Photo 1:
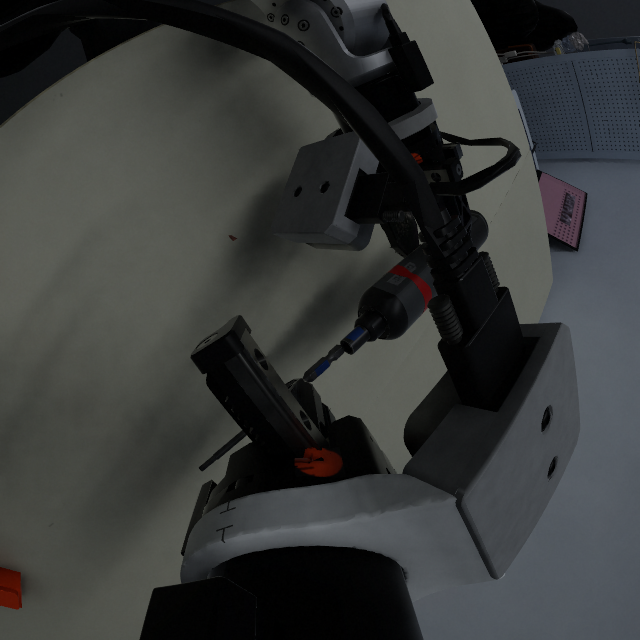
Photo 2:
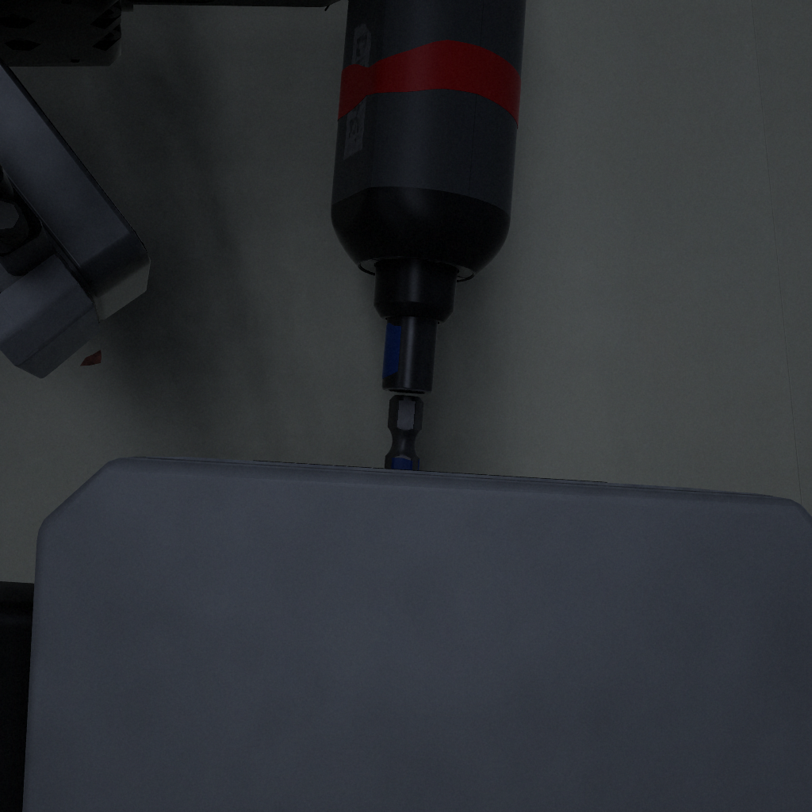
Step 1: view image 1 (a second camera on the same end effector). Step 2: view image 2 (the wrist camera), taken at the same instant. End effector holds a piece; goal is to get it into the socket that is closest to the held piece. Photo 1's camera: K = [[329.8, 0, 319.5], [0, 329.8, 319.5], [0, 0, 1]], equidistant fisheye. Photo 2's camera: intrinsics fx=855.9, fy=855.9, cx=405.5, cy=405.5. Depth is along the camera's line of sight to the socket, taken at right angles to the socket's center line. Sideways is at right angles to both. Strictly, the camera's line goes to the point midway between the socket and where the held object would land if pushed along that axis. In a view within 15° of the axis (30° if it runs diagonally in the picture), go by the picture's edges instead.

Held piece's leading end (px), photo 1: (341, 348)
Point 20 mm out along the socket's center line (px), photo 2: (399, 490)
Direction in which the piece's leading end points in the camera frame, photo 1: [0.69, -0.56, 0.45]
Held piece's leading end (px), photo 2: (407, 395)
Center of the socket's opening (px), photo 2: (406, 391)
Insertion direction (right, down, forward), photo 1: [0.69, -0.56, 0.47]
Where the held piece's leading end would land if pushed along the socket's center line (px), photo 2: (407, 392)
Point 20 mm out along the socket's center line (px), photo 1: (322, 370)
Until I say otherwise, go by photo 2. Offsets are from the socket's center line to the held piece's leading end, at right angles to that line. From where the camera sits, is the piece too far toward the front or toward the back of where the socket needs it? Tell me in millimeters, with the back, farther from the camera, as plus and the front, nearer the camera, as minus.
+5 mm
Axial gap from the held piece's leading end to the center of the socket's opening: 1 mm
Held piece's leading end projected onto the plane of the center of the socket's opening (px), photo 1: (341, 347)
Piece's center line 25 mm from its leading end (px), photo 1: (309, 376)
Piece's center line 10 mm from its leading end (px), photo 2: (403, 444)
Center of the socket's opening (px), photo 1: (346, 347)
